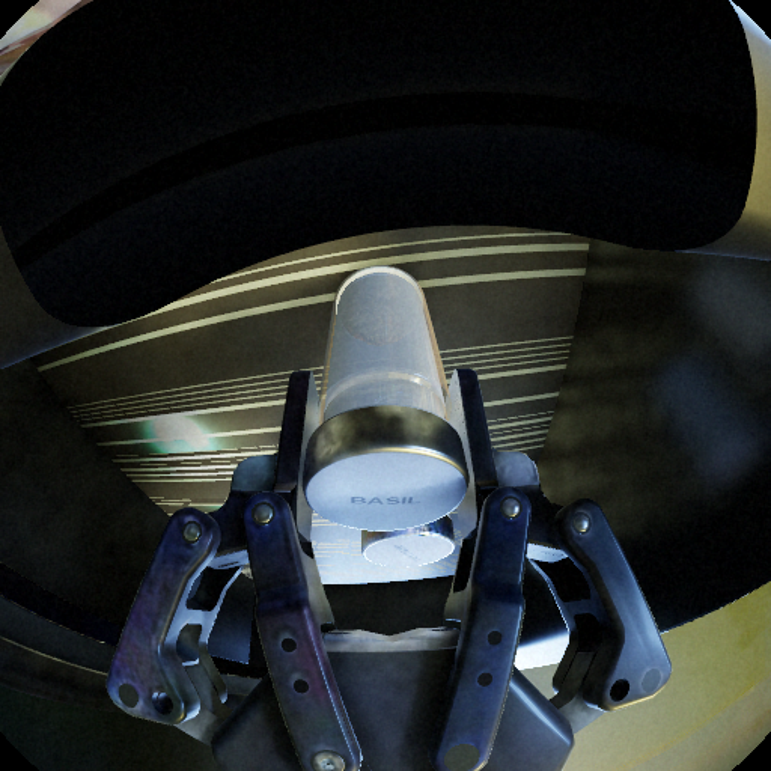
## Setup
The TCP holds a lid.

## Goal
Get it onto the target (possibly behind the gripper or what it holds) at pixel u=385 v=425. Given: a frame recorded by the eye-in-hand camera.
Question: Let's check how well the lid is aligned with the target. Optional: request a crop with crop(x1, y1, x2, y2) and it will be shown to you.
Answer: crop(240, 330, 470, 560)
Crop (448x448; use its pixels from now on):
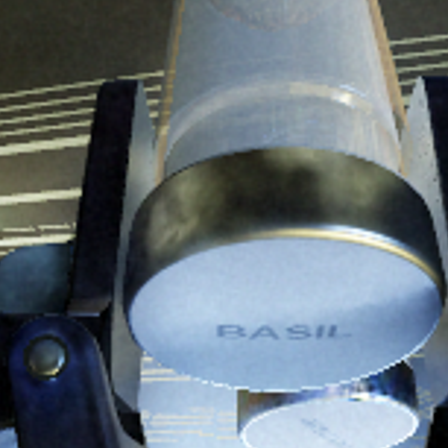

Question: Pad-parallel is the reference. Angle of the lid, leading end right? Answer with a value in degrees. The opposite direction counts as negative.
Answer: -1

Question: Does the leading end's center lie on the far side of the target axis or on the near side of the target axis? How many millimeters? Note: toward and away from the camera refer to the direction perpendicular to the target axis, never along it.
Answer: Near side, 2.1 mm

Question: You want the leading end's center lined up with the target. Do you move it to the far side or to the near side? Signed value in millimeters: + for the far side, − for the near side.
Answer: 2.1

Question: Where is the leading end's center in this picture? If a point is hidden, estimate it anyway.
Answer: (282, 247)

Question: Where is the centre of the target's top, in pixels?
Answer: (284, 185)

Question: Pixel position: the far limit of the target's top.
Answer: (287, 259)

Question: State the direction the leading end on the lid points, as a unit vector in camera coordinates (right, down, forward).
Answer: [-0.04, -0.68, 0.73]

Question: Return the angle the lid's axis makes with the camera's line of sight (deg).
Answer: 55°

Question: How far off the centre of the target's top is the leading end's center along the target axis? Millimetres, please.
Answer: 13.9 mm

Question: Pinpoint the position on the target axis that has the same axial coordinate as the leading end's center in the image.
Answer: (287, 255)

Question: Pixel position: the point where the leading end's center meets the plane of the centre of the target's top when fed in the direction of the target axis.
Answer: (279, 176)
